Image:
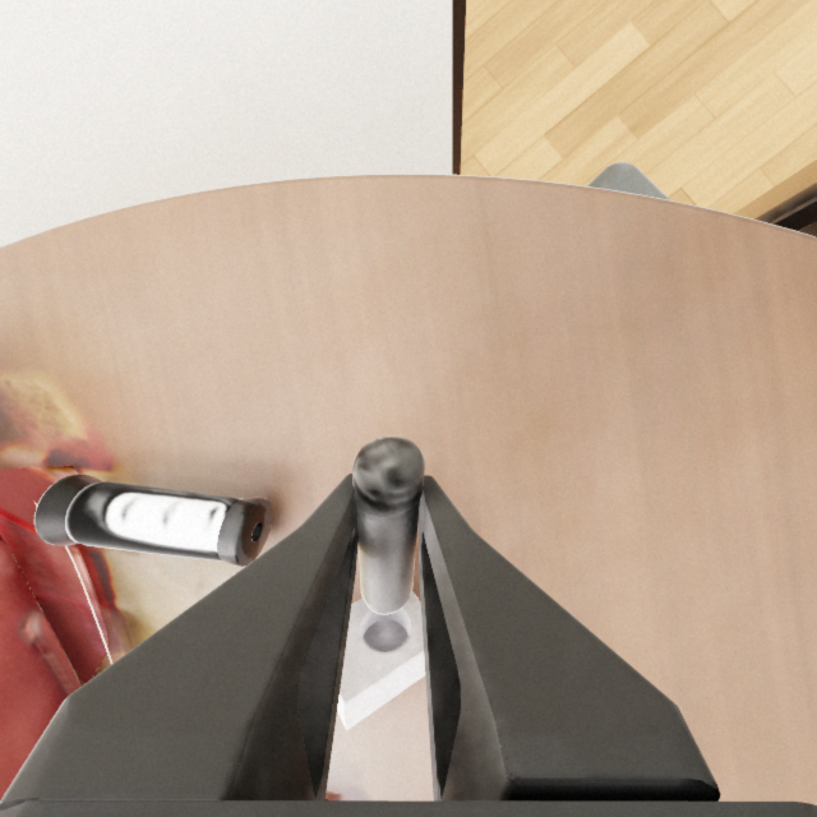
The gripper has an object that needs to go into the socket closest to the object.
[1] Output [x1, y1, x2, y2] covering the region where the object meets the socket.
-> [260, 420, 530, 690]
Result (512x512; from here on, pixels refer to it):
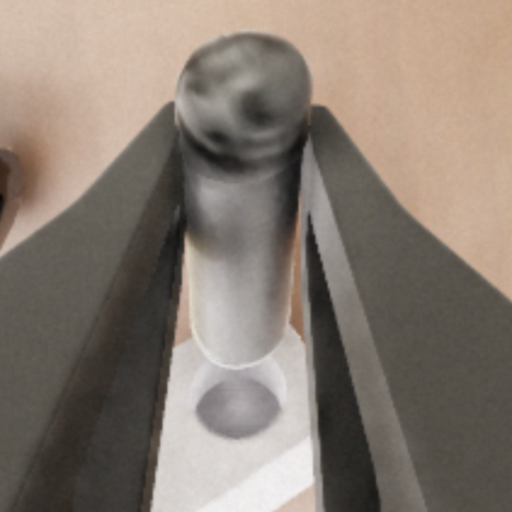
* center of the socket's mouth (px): [238, 390]
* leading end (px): [238, 331]
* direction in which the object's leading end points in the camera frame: [-0.03, 0.81, 0.58]
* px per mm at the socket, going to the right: 5.6
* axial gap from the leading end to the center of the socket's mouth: 18.0 mm
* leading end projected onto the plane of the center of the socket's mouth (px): [237, 387]
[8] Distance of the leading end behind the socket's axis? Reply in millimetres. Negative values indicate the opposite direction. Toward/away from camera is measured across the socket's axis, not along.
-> 0.5
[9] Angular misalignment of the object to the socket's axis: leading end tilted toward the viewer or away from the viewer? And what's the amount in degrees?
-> 1° away
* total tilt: 1°
